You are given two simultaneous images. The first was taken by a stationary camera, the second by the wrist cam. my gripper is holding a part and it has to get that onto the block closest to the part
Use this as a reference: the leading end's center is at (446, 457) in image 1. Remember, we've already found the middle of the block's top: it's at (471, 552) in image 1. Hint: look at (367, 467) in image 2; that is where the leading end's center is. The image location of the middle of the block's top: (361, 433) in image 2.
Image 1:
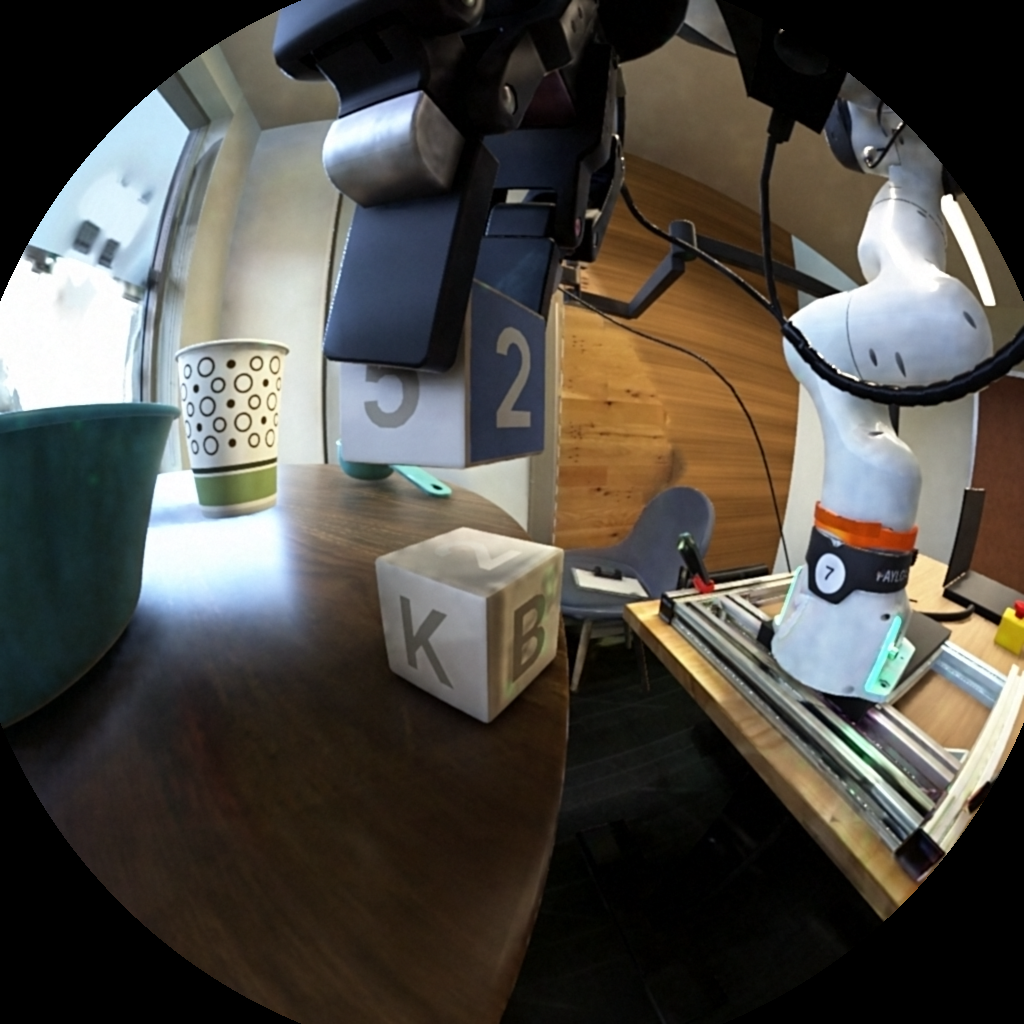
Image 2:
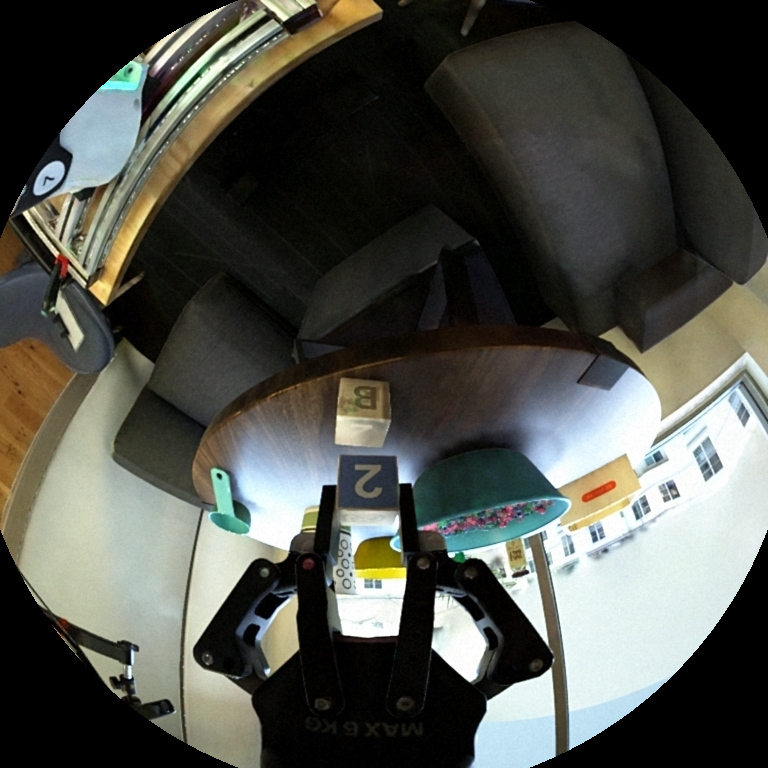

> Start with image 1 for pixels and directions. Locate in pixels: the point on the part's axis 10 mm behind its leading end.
(445, 406)
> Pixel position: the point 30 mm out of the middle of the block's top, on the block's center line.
(471, 406)
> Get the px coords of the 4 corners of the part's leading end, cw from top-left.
(339, 462), (434, 449), (546, 455), (466, 471)
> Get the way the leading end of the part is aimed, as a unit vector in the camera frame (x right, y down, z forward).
[-0.01, 0.97, 0.24]
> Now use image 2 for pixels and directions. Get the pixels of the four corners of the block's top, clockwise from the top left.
(336, 415), (391, 420), (382, 448), (334, 444)
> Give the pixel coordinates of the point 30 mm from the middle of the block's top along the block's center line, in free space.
(360, 480)
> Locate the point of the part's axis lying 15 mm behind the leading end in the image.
(367, 492)
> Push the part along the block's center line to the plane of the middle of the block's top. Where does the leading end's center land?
(367, 437)
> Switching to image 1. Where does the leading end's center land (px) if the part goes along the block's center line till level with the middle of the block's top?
(448, 554)
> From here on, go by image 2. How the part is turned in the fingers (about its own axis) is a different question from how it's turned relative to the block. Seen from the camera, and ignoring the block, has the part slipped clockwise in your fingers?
Yes
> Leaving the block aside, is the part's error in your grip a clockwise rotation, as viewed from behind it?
Yes
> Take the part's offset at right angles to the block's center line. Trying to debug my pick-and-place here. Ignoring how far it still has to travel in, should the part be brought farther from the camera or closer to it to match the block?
Closer
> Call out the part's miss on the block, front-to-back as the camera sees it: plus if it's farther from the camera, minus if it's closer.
+4 mm
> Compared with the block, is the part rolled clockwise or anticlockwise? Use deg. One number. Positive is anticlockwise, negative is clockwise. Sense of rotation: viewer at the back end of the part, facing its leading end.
5
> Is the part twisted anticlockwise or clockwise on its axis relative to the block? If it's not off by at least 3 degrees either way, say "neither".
Anticlockwise
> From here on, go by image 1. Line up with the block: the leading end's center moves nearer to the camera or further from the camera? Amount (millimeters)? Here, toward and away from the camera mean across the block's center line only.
1 mm further
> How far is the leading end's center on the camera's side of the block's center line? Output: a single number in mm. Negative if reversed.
1
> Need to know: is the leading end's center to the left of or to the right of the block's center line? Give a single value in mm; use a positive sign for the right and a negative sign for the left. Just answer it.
-5
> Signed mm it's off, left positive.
5 mm
